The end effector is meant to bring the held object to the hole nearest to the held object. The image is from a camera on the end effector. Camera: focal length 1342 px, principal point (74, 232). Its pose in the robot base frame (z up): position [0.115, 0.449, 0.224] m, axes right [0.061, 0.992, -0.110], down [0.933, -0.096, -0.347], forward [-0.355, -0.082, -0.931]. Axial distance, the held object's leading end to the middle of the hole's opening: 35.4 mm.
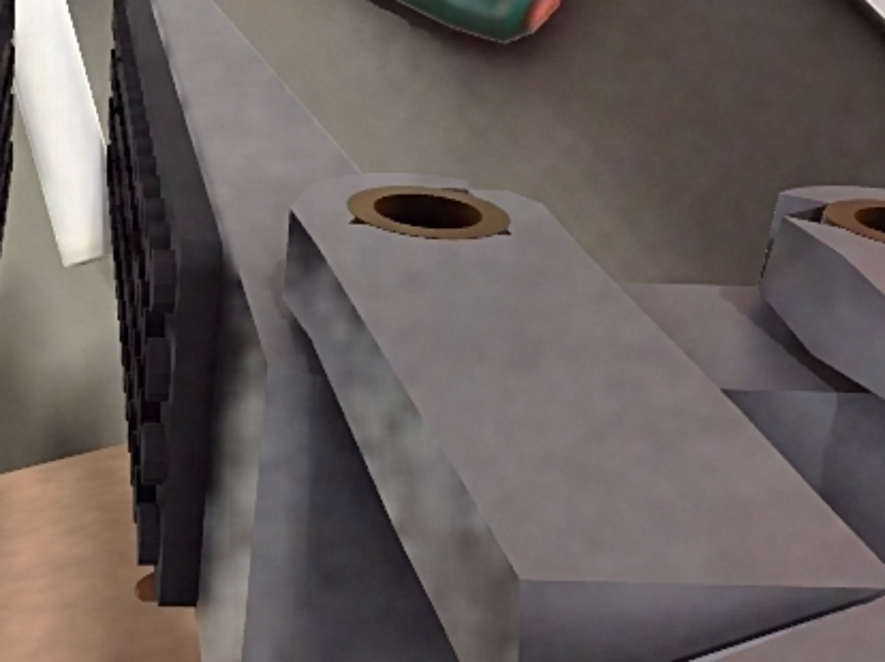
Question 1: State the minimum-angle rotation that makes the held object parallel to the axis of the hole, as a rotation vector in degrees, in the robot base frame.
[-2, 8, -1]

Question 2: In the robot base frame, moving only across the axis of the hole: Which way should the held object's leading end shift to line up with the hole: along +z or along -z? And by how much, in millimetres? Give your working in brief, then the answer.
Move right ≈ 0.2 mm, along [-0.17, 0.99, -0.01]
Move farther from the camera ≈ 3.8 mm, along [-0.43, -0.08, -0.90]
z: 0.2 × -0.01 + 3.8 × -0.9 = -3.4 mm
Answer: 3.4 mm -z

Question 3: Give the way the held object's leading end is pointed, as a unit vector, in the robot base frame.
[0.93, 0.17, -0.31]

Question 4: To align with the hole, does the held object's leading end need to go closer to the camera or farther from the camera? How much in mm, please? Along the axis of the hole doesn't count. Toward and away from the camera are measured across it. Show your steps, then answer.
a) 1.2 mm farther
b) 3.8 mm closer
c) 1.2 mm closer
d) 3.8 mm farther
Leading end at (98, 259), hole at (183, 579)
Gap along the axis ≈ 35.4 mm
Pushed straight in, it lands at (185, 592)
Its miss has a component of 13.2 px closer to the camera
Scale that way ≈ 3.47 px/mm
Offset = 13.2 / 3.47 = 3.8 mm
Answer: d

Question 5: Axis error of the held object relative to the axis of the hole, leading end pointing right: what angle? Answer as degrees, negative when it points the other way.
+1

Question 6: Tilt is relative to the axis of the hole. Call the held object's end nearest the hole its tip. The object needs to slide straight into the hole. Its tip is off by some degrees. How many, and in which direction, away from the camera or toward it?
8 degrees, toward the camera.

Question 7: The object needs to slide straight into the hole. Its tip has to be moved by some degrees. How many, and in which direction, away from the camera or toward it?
8 degrees, away from the camera.
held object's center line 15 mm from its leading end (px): (59, 115)
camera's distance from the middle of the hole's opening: 14.6 cm
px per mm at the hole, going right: 9.5
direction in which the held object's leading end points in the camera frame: [0.26, 0.96, -0.05]
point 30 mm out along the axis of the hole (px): (112, 305)
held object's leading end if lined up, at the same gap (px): (99, 255)
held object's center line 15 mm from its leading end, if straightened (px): (60, 113)
